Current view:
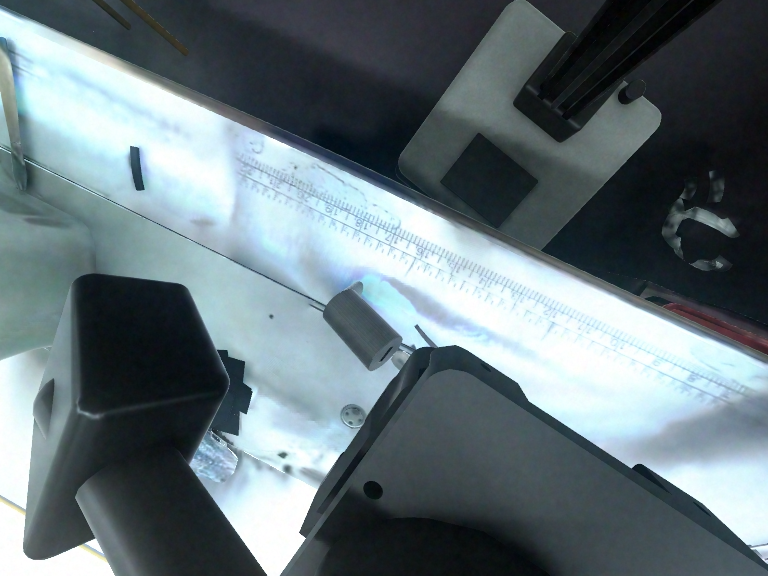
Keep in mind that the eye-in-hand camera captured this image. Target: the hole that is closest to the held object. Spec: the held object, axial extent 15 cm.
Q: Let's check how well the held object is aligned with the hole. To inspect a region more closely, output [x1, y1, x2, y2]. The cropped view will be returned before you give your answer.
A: [360, 300, 460, 400]
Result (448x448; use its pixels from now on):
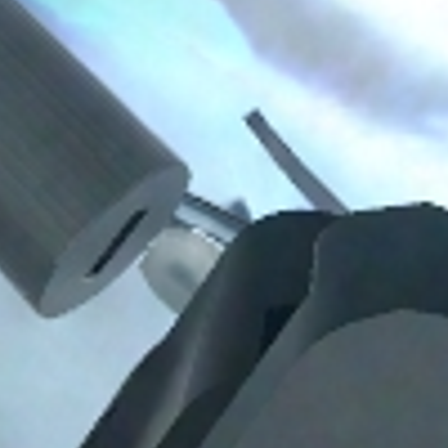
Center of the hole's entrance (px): (117, 242)

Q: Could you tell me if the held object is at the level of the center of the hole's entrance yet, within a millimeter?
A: No

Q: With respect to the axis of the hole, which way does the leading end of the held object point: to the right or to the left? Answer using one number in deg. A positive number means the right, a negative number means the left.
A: -6

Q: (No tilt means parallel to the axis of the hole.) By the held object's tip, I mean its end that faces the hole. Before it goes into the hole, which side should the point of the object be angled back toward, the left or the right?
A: It should be angled back toward the right.
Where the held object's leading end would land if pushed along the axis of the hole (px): (135, 223)
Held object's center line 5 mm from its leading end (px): (182, 267)
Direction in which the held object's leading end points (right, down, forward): [-0.76, -0.56, 0.34]
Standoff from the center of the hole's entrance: 3.8 mm
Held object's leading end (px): (154, 243)

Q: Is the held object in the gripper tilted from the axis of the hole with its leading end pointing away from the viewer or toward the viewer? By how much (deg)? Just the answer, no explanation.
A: 4° toward

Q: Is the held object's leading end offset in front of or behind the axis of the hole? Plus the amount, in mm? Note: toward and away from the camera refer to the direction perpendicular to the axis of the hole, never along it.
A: Unclear from this view: probably between 4.0 mm in front and 6.0 mm behind. I'd look again from closer, or from another side.
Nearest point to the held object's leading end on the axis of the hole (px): (136, 262)
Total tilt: 8°
